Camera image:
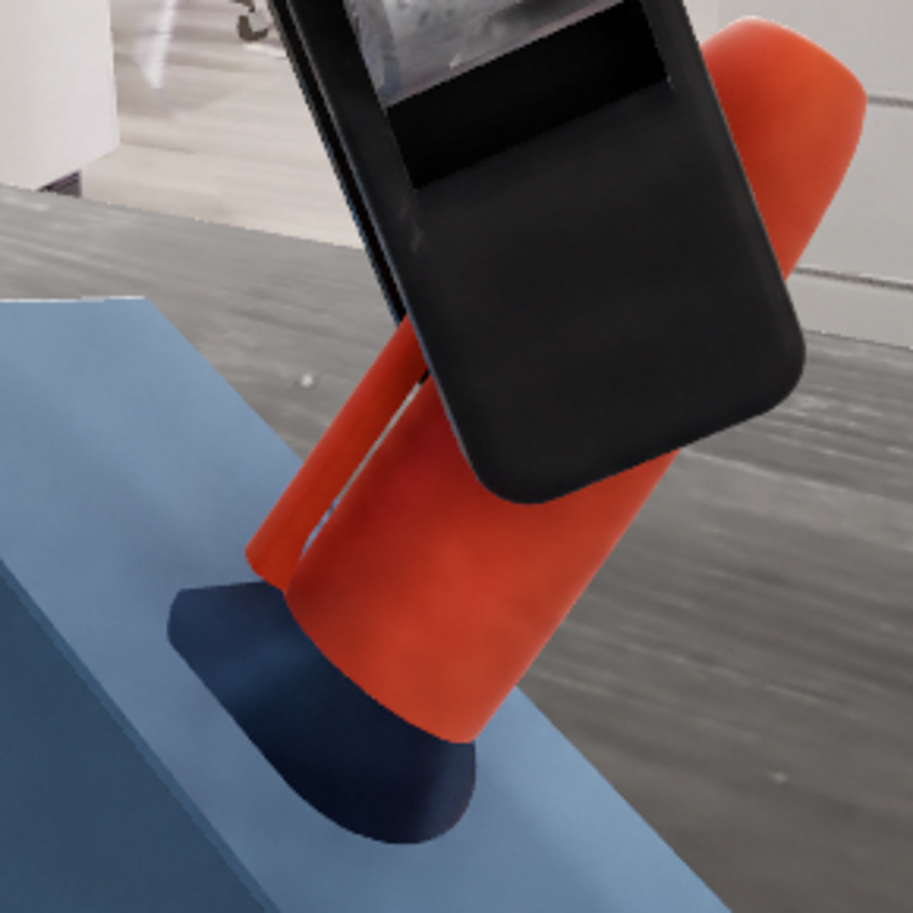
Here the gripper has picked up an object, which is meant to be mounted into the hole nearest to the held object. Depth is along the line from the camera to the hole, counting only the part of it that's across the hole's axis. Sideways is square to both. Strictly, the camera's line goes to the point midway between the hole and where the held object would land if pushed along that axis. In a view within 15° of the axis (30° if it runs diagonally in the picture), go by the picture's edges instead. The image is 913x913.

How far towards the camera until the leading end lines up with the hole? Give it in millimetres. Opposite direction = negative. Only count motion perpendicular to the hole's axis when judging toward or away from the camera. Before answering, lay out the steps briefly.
Leading end at (366,652), hole at (341,694)
Gap along the axis ≈ 3.9 mm
Pushed straight in, it lands at (340,690)
Its miss has a component of 2.6 px further from the camera
Scale that way ≈ 7.56 px/mm
Offset = 2.6 / 7.56 = 0.3 mm
=> 0.3
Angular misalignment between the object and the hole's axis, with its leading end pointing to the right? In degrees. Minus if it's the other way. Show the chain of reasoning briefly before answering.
Leading end at (366,652)
50 mm back along its center line: (788,65)
If it were straight, that would be at (774,56)
The difference has a component of 16.9 px to the right
At about 15.97 px/mm, that's 16.9 / 15.97 = 1.1 mm
Its tail end leans asin(1.1 / 50) = 1° that way, so its leading end points to the left
=> -1
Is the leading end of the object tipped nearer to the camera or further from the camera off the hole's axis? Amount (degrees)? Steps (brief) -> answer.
If it were straight, the object would be seen about 58° from end-on
It's seen about 77° from end-on
Its tail end leans 77 - 58 = 19° further from the camera, so its leading end points nearer to the camera
=> nearer, 19 degrees
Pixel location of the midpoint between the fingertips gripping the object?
(596,401)
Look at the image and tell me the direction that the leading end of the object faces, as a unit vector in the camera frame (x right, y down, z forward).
[-0.56, 0.82, 0.14]
